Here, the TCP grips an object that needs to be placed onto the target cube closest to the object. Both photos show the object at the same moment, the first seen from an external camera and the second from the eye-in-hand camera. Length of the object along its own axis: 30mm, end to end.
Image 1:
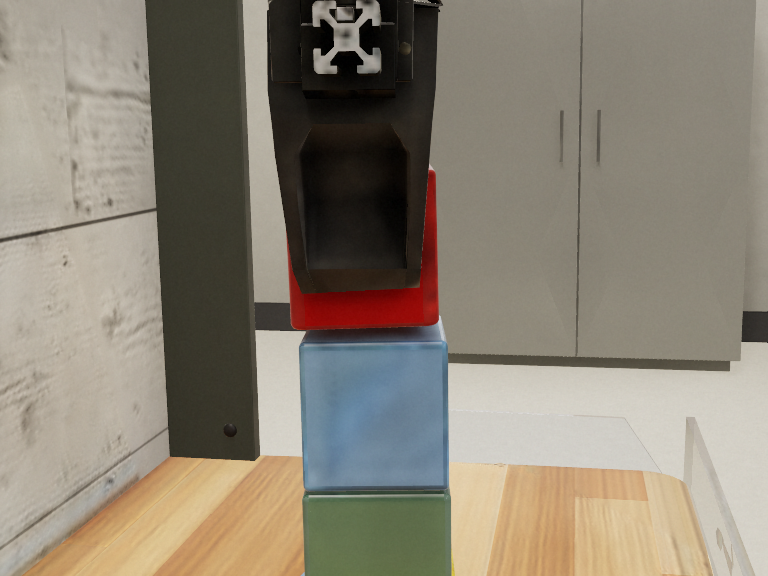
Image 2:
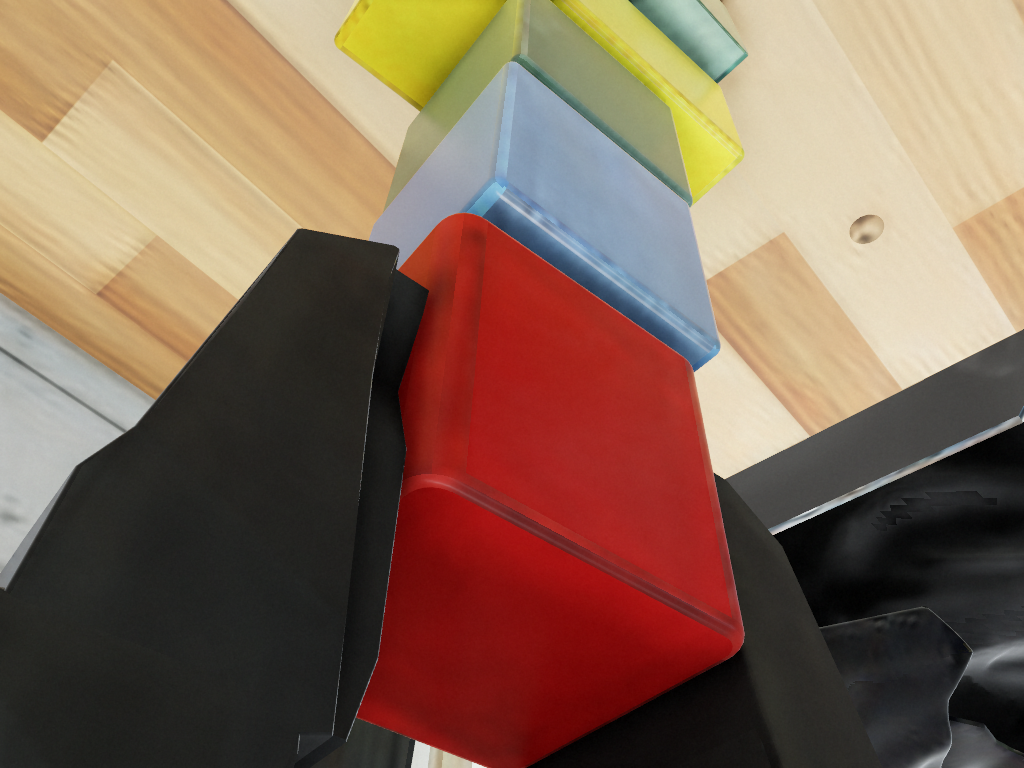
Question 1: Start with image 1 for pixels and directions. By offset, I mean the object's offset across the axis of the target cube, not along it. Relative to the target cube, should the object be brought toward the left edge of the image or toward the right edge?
It should be brought toward the right edge.
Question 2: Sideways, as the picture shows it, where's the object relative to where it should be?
Too far left
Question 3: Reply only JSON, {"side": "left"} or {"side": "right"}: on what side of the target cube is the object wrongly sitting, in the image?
{"side": "left"}
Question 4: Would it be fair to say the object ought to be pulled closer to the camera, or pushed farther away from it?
pulled
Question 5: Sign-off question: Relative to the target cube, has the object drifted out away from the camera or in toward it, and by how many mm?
Out away from the camera, 1.9 mm
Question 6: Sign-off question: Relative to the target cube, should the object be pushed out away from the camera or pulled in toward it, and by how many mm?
In toward the camera, 1.9 mm
